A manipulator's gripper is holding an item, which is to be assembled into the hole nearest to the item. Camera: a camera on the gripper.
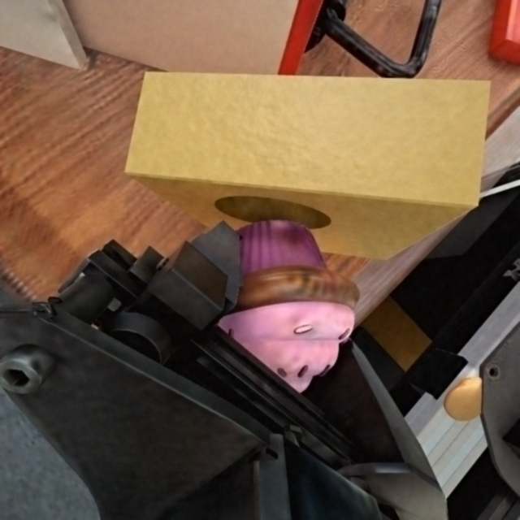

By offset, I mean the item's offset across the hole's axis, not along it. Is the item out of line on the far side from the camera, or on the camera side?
On the far side from the camera, 6.6 mm.
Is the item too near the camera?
No
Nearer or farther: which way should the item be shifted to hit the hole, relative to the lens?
Nearer
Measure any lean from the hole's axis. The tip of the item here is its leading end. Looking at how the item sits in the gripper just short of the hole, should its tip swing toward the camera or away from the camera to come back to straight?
Its tip should swing 16.6° toward the camera.
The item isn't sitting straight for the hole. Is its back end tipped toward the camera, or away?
Toward
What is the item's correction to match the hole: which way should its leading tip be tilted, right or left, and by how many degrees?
Right, 13.3 degrees
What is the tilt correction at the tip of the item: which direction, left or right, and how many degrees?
Right, 13.3°
